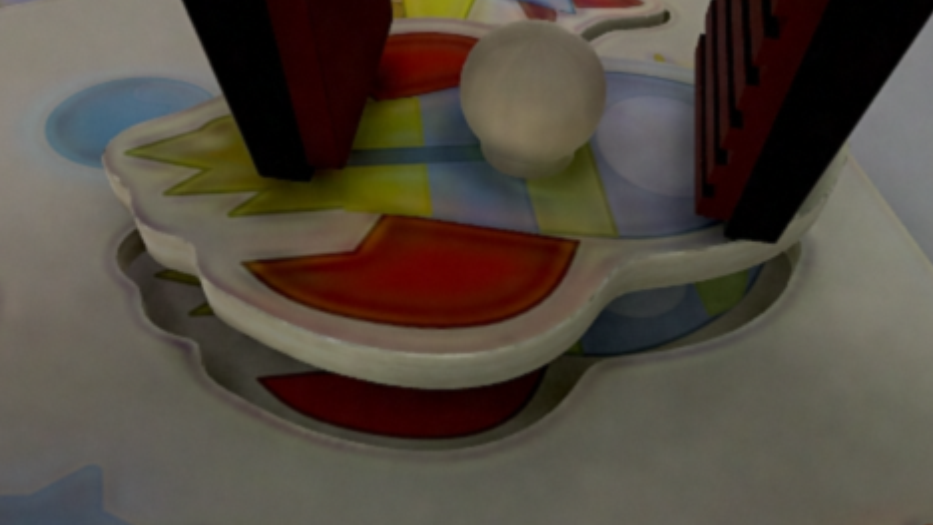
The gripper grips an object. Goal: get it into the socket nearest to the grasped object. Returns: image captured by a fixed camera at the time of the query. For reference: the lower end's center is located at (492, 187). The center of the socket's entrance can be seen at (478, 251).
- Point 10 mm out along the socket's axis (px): (484, 175)
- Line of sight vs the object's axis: 48°
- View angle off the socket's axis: 47°
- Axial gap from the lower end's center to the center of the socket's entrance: 8 mm
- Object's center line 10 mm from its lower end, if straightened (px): (500, 99)
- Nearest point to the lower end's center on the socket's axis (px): (482, 191)
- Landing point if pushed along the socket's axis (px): (487, 247)

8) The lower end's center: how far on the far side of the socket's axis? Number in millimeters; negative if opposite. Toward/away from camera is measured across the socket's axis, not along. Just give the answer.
1

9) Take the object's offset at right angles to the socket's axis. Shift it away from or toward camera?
Toward

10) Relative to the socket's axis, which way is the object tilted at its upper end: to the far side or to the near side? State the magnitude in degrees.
4° to the near side

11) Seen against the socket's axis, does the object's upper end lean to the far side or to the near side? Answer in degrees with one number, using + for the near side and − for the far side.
4

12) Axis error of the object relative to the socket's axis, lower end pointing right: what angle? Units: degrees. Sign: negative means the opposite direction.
1

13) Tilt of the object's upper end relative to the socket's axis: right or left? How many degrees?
1° left
